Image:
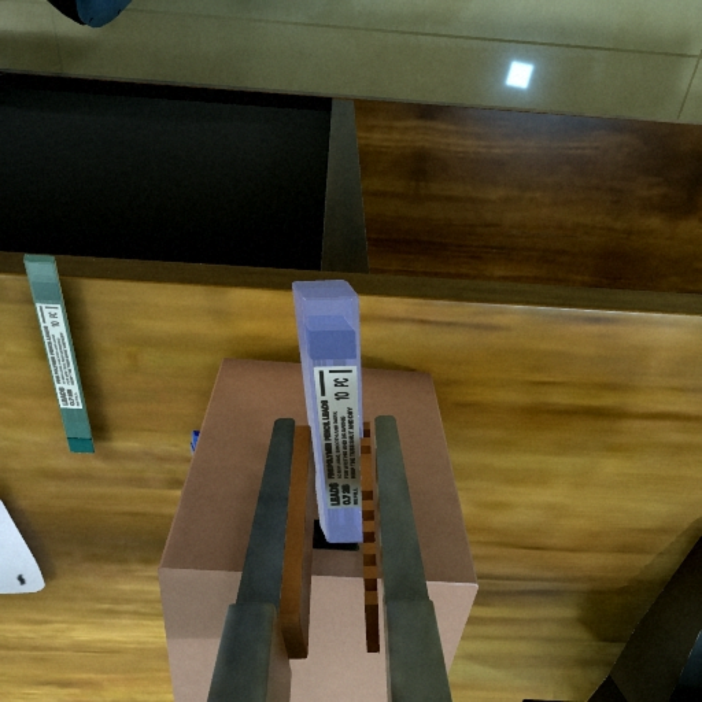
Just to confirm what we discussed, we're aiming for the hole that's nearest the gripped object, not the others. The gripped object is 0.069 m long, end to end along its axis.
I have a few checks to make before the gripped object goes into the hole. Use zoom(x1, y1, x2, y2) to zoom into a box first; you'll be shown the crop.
zoom(200, 360, 460, 620)
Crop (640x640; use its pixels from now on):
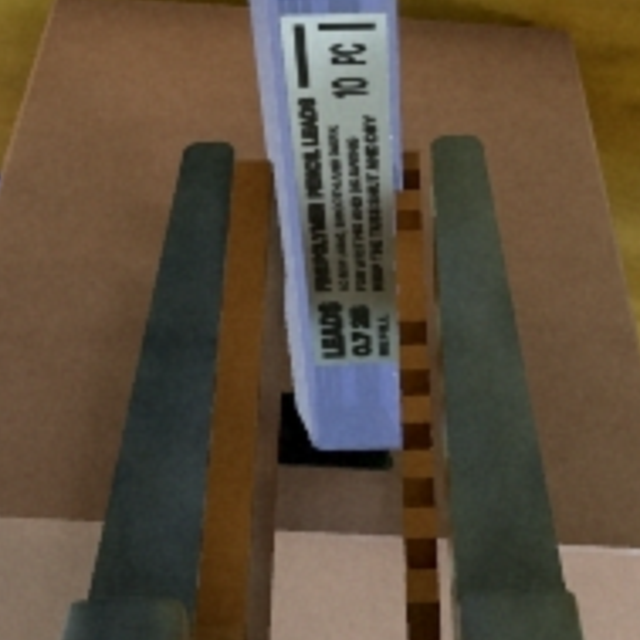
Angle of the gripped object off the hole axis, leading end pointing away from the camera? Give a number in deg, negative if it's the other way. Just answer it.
8
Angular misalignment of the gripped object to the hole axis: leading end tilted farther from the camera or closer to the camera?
Farther
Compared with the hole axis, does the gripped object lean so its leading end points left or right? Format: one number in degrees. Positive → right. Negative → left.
7
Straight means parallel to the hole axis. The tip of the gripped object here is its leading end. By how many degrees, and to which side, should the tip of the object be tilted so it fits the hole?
7° to the left
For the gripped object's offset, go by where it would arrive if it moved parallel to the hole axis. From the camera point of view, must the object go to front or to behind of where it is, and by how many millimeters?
To behind, 2.5 mm
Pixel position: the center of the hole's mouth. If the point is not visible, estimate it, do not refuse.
(317, 429)
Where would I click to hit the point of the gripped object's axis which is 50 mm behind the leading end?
(323, 36)
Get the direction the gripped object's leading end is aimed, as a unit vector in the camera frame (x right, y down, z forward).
[0.03, 0.76, 0.65]
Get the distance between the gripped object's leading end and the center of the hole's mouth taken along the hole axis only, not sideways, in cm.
0.42 cm
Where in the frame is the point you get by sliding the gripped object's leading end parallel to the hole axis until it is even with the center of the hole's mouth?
(348, 455)
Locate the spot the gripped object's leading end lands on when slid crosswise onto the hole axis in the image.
(321, 400)
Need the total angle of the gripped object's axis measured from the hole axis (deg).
11 deg
